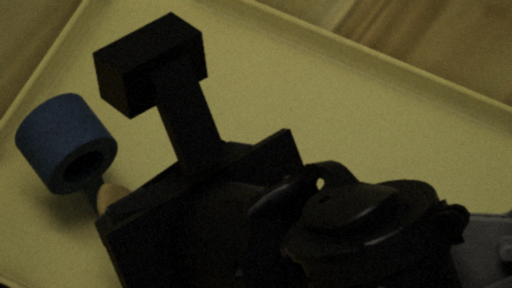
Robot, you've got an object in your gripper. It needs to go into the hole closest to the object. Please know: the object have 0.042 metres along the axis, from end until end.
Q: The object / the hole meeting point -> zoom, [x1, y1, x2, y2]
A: [50, 120, 150, 220]
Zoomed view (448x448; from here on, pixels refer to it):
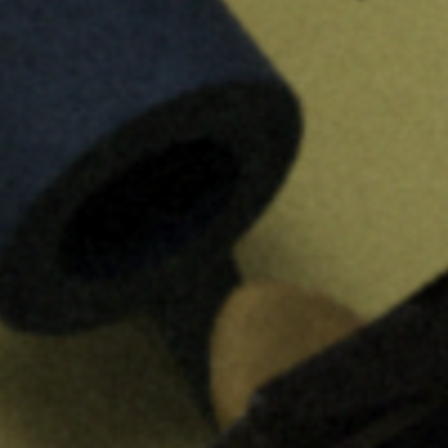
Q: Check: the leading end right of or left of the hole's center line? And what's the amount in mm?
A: 3.0 mm right
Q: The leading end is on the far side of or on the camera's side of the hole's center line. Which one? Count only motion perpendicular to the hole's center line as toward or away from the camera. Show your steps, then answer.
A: Leading end at [244, 288], hole at [150, 209]
Gap along the axis ≈ 16.6 mm
Pushed straight in, it lands at [163, 181]
Its miss has a component of 14.1 px towards the camera
Scale that way ≈ 4.15 px/mm
Offset = 14.1 / 4.15 = 3.4 mm
So: camera's side
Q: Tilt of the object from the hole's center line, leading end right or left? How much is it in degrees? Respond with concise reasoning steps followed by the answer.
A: Leading end at [244, 288]
10 mm back along its center line: [288, 357]
If it were straight, that would be at [294, 353]
The difference has a component of 7.3 px left
At about 9.15 px/mm, that's 7.3 / 9.15 = 0.8 mm
Its back end leans asin(0.8 / 10) = 5° that way, so its leading end points right
So: 5° right
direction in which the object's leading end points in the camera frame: [-0.52, -0.76, 0.40]
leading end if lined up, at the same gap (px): [230, 315]
